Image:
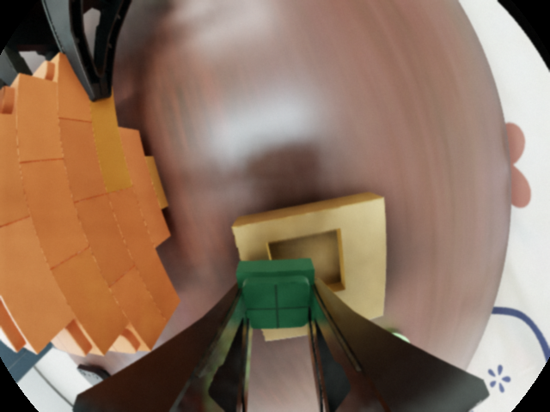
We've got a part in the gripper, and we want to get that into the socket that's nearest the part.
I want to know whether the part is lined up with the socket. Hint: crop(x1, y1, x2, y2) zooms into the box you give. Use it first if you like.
crop(110, 160, 350, 400)
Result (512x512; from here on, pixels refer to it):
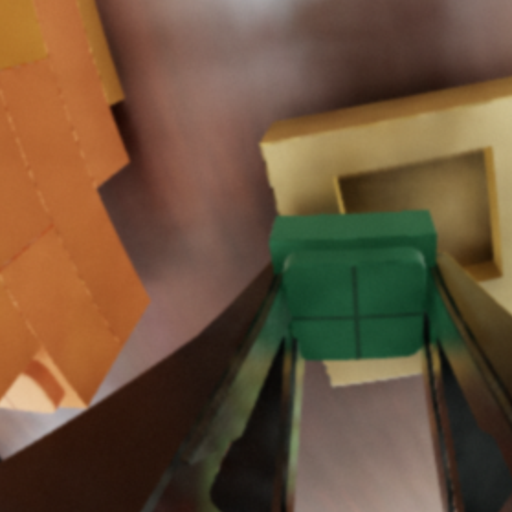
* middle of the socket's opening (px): (424, 232)
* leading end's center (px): (355, 274)
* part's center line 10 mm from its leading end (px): (356, 304)
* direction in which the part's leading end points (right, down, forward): [-0.01, -0.27, 0.96]
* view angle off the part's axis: 37 deg
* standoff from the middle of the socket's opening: 10.8 mm
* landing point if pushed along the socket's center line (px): (354, 249)
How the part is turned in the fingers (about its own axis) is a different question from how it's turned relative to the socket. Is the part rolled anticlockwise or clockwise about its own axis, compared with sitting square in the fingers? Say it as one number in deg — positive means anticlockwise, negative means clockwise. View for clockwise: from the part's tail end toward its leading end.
-1
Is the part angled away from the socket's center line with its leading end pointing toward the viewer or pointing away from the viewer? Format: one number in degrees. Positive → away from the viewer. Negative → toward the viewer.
-4
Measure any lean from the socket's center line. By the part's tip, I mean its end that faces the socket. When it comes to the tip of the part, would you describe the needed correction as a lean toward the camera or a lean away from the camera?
Away
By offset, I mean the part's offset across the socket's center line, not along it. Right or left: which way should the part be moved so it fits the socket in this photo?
right
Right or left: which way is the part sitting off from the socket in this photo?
left
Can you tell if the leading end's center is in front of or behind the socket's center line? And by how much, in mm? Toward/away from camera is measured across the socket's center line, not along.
1.5 mm behind
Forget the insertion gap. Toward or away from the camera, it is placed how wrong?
Too far away from the camera
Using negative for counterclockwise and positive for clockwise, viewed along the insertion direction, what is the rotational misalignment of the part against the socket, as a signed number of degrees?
+8°
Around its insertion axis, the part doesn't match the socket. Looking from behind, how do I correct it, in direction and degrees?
Counter-clockwise by 8°
